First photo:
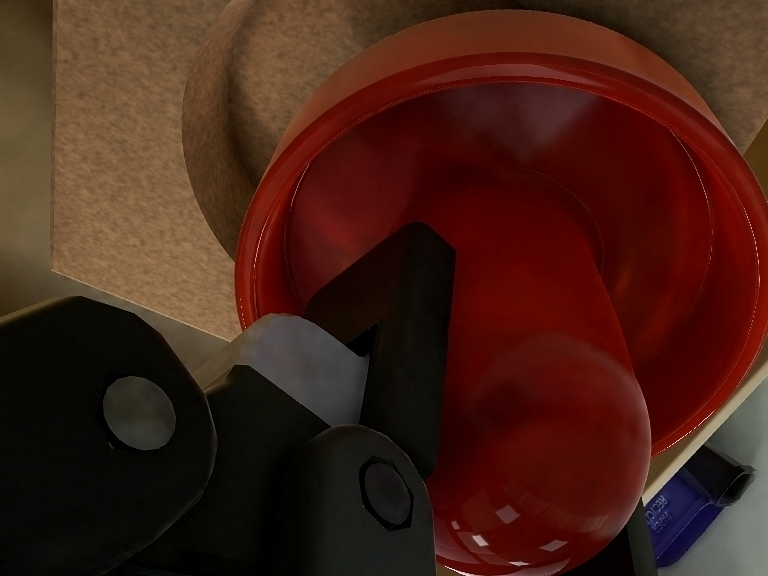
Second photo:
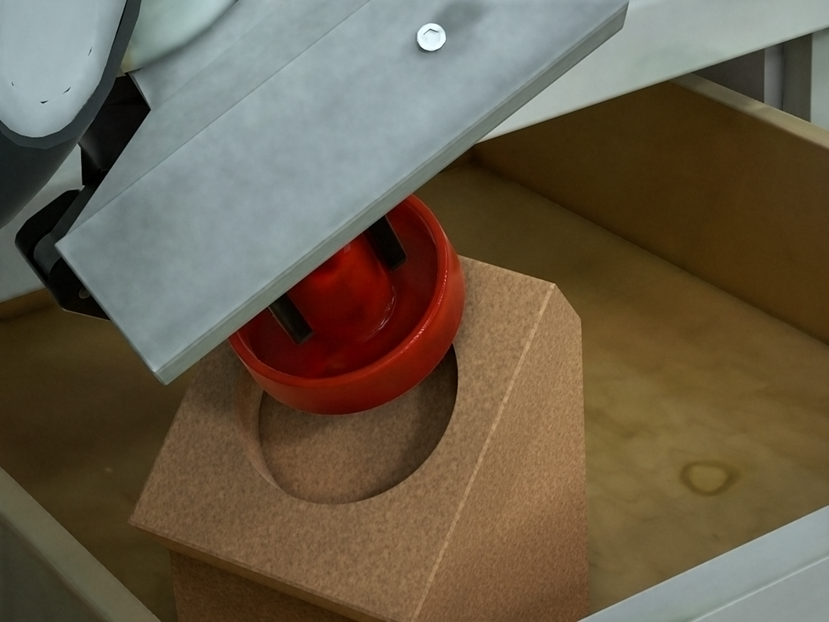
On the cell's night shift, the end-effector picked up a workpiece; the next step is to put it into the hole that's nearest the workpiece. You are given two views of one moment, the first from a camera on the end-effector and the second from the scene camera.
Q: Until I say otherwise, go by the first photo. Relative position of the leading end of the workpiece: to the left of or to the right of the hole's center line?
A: Right
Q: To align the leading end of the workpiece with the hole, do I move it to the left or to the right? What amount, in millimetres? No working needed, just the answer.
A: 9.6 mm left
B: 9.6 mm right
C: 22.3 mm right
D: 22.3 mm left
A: D
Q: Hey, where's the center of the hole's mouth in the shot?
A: (377,176)
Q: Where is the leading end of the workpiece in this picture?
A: (490,246)
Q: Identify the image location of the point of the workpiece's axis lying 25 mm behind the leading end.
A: (495,343)
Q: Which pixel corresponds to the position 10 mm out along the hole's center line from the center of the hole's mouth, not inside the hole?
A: (363,201)
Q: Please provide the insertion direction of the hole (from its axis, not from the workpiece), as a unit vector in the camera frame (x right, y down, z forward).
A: [0.23, -0.54, 0.81]
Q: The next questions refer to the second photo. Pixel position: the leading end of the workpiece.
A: (351,310)
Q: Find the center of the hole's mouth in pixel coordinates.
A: (344,389)
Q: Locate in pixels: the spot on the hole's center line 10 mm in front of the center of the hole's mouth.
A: (333,379)
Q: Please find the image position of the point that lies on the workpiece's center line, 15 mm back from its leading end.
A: (337,287)
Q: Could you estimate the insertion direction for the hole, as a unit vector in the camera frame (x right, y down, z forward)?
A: [0.31, 0.35, 0.88]
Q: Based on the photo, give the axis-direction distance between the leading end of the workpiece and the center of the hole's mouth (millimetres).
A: 12.6
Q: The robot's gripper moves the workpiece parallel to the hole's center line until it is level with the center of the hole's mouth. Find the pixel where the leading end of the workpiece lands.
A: (365,324)
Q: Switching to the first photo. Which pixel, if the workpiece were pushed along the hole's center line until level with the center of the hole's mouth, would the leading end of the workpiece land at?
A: (498,211)
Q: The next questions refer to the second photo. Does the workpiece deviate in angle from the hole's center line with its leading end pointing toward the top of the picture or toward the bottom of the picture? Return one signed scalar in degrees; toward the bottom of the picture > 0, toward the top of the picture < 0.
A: 8
